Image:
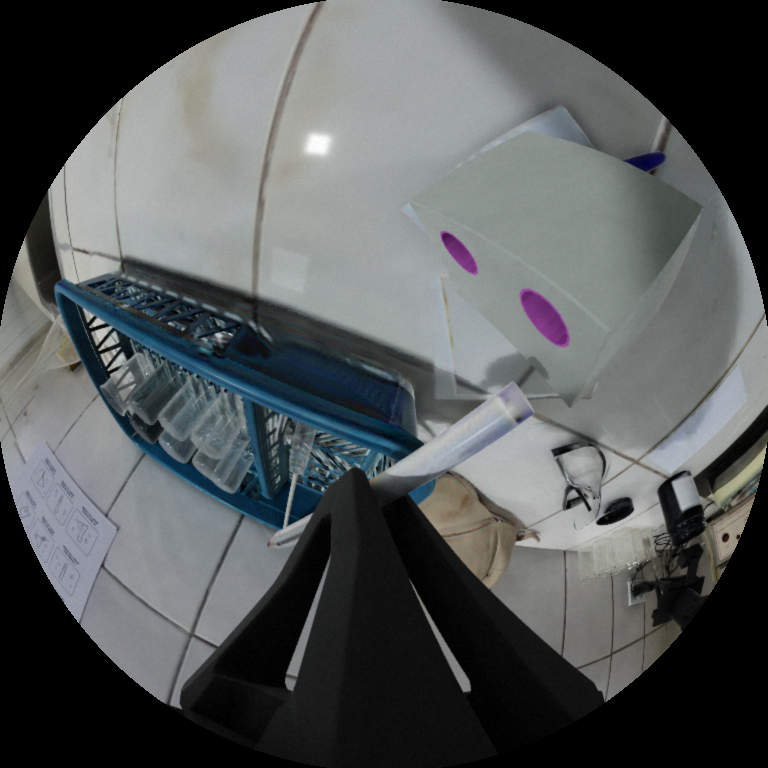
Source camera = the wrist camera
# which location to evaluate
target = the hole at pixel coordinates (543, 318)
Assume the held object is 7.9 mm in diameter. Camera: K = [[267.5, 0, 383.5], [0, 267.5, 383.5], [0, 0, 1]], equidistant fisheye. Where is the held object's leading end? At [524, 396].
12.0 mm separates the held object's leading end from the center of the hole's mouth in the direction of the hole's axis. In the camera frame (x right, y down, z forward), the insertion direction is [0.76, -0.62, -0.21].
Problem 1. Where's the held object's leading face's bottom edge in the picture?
[535, 412]

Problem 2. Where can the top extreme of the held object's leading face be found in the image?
[512, 380]

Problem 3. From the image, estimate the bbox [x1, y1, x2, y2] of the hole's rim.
[521, 291, 567, 345]

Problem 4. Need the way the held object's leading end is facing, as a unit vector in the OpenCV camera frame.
[0.66, -0.60, -0.45]

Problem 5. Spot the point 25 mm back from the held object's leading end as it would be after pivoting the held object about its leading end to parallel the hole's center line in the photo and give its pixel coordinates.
[425, 471]

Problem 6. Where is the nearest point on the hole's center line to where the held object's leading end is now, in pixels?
[498, 357]

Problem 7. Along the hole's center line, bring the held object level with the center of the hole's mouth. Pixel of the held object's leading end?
[565, 359]

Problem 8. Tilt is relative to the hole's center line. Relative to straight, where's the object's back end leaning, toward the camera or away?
It's leaning away from the camera.

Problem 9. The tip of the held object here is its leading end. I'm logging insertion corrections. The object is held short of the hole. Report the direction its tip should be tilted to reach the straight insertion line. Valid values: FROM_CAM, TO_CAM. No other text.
FROM_CAM

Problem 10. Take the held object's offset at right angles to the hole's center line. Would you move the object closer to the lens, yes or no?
Yes
